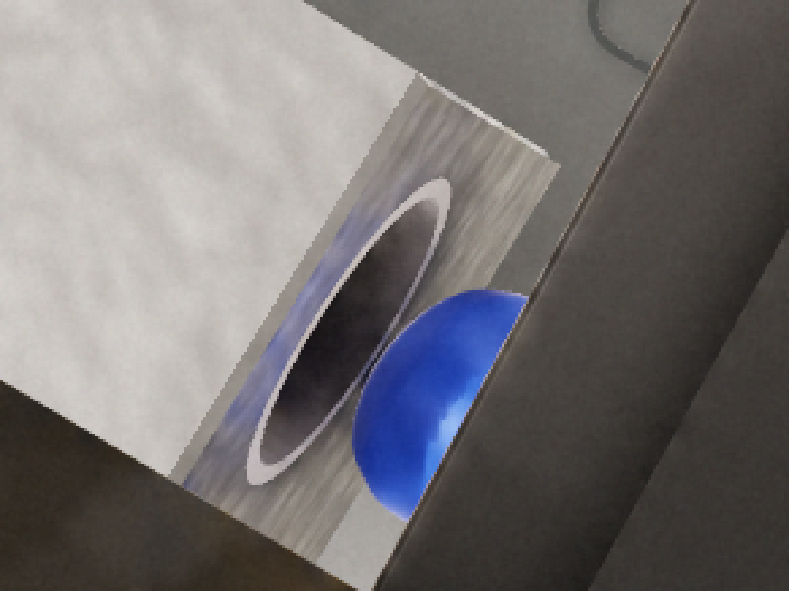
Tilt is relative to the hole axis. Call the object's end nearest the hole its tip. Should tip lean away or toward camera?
toward

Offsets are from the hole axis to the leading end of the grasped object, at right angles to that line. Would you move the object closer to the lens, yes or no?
Yes

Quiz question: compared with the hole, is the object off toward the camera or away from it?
Away from it

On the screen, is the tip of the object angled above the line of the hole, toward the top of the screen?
Yes
